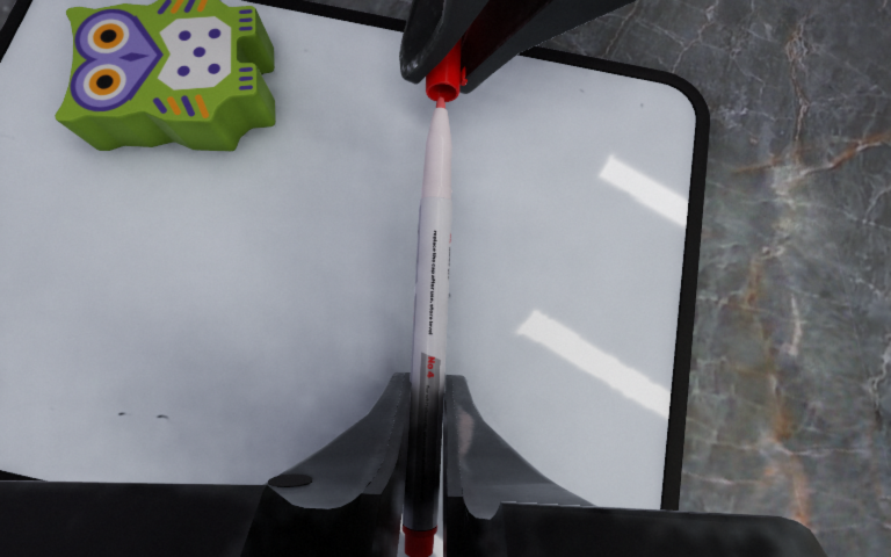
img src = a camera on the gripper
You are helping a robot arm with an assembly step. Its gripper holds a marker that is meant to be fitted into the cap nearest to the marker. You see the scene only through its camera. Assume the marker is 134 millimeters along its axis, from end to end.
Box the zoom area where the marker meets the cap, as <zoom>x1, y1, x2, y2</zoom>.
<zoom>360, 70, 500, 210</zoom>
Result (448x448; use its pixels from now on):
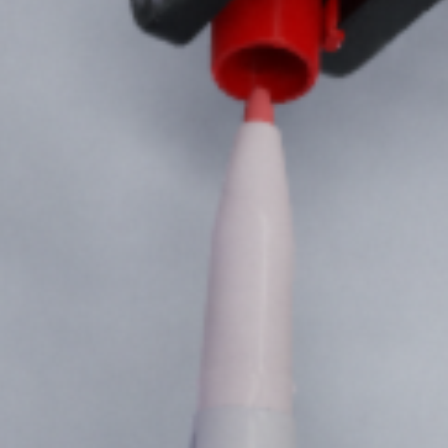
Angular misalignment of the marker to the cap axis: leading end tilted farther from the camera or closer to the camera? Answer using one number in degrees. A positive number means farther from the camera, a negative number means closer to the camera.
-7.5
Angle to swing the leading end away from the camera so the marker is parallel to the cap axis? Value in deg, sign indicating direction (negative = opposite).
7.5
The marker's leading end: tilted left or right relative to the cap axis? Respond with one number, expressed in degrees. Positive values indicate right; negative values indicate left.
1.1
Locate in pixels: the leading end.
(260, 89)
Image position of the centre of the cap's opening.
(264, 73)
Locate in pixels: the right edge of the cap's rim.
(310, 75)
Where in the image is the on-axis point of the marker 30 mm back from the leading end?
(245, 391)
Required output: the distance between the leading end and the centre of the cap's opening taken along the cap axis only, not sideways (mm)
1.6 mm
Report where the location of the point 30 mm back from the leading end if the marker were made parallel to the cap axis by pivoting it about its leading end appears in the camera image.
(252, 377)
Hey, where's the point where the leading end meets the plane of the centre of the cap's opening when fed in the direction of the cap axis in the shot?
(261, 74)
